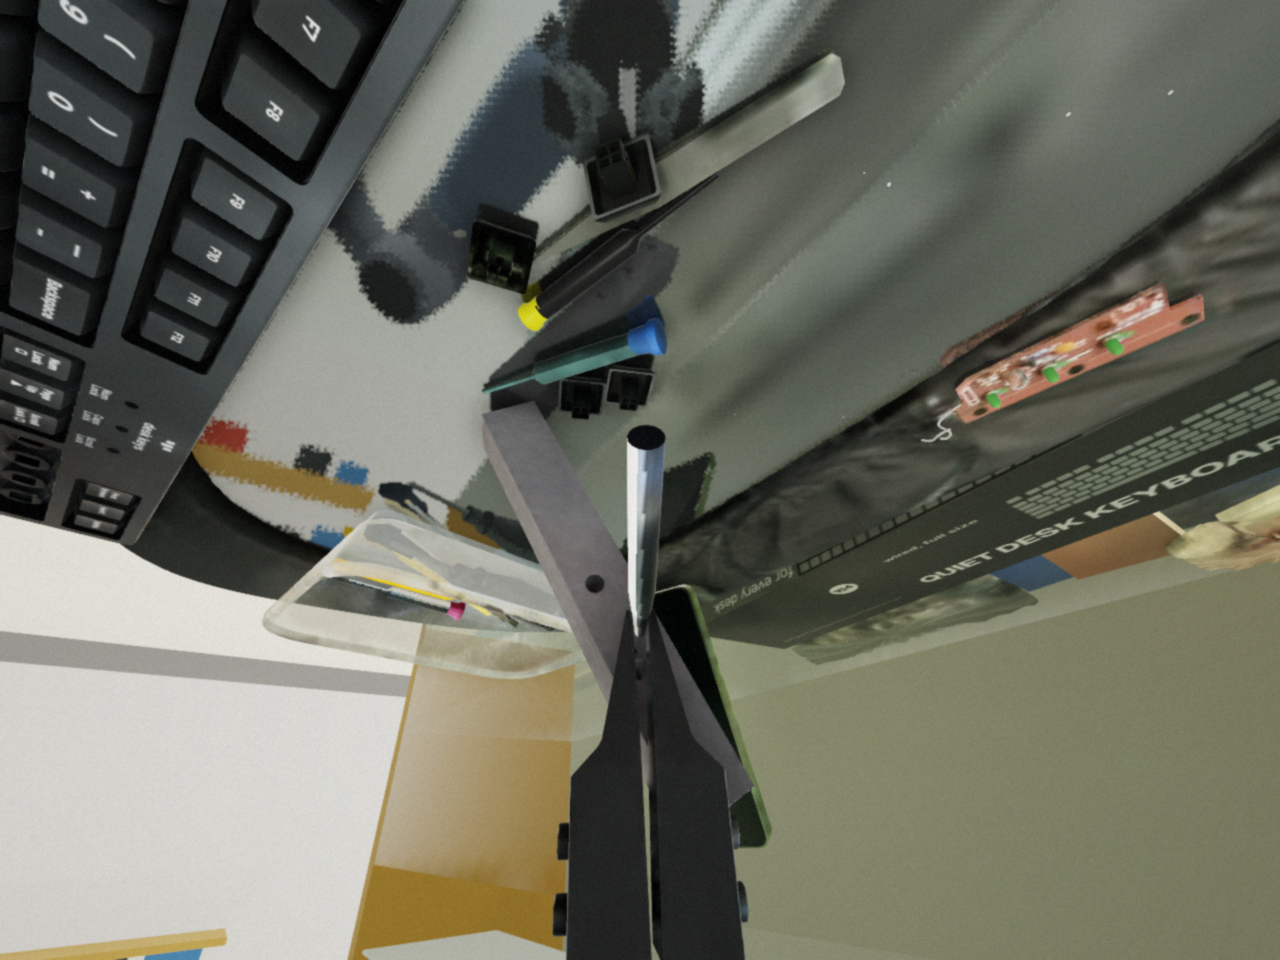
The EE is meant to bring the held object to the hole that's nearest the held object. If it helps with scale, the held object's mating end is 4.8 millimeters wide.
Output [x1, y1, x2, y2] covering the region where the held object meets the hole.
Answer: [570, 560, 740, 730]
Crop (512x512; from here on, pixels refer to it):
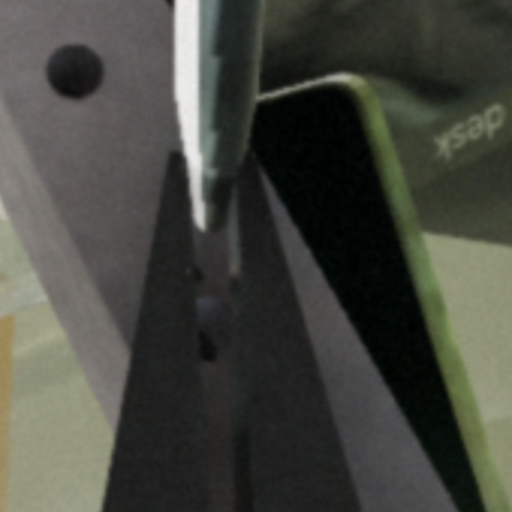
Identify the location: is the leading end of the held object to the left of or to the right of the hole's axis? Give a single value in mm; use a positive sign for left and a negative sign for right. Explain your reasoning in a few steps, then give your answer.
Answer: Leading end at (213, 215), hole at (211, 328)
Gap along the axis ≈ 25.1 mm
Pushed straight in, it lands at (159, 298)
Its miss has a component of 52.8 px left
Scale that way ≈ 10.34 px/mm
Offset = 52.8 / 10.34 = 5.1 mm
So: +5.1
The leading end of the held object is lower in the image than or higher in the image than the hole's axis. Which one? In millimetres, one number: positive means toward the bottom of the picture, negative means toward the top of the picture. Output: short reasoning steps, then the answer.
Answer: Leading end at (213, 215), hole at (211, 328)
Gap along the axis ≈ 25.1 mm
Pushed straight in, it lands at (159, 298)
Its miss has a component of 27.1 px toward the top of the picture
Scale that way ≈ 10.87 px/mm
Offset = 27.1 / 10.87 = 2.5 mm
So: -2.5
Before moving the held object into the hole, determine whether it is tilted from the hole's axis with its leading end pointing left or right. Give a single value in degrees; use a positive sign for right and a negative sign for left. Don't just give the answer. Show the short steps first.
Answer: Leading end at (213, 215)
20 mm back along its center line: (216, 83)
If it were straight, that would be at (271, 127)
The difference has a component of 51.9 px left
At about 13.69 px/mm, that's 51.9 / 13.69 = 3.8 mm
Its rear end leans asin(3.8 / 20) = 11° that way, so its leading end points right
So: +11
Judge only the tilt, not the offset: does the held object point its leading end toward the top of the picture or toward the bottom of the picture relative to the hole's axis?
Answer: Down
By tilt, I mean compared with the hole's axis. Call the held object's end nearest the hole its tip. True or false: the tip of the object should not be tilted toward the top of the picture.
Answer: False
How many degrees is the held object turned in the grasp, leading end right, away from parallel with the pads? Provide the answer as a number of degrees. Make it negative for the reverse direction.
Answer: +2
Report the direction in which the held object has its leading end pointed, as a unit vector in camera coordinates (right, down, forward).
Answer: [-0.01, 0.70, 0.71]
